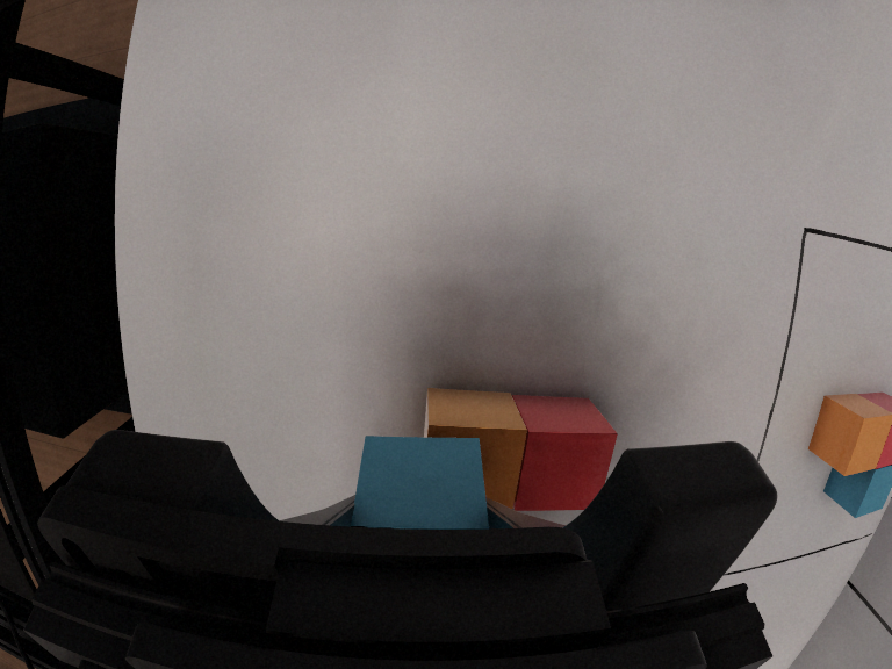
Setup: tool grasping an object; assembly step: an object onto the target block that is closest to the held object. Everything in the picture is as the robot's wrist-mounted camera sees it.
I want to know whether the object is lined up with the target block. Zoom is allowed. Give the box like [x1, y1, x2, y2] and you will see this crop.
[260, 320, 590, 650]
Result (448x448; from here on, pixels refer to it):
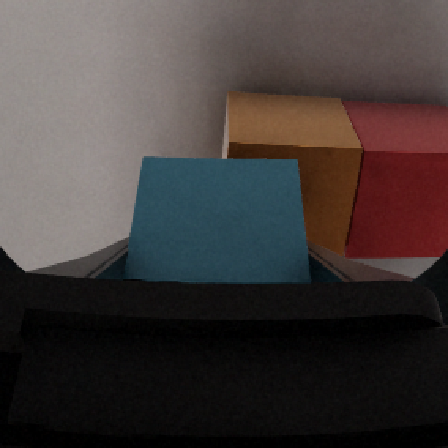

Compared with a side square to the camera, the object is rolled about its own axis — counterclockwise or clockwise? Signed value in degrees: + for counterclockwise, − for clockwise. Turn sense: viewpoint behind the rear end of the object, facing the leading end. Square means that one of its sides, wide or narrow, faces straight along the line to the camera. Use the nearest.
+1

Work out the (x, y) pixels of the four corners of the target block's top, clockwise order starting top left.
x=227, y=141, x=364, y=148, x=343, y=257, x=218, y=253

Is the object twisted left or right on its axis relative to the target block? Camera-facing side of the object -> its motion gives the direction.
left

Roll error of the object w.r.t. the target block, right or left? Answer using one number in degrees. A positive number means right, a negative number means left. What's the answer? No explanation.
-4

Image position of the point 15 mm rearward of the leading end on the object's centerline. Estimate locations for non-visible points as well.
x=218, y=252

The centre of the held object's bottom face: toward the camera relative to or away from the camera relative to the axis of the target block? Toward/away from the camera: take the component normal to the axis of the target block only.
toward

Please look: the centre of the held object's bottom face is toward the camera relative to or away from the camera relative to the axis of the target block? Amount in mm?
9.4 mm toward

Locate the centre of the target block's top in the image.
x=289, y=203

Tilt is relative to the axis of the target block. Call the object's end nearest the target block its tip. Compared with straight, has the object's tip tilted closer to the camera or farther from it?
Closer to the camera.

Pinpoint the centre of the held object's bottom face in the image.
x=219, y=210

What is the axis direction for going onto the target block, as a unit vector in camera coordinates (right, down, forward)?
[-0.04, -0.26, 0.96]

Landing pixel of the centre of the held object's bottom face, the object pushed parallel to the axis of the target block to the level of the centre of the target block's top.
x=220, y=183

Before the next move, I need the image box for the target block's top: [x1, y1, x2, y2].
[218, 141, 364, 257]

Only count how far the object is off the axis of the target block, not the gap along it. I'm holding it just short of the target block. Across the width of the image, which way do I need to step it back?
To the right.

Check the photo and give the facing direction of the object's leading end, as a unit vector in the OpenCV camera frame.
[-0.02, -0.49, 0.87]
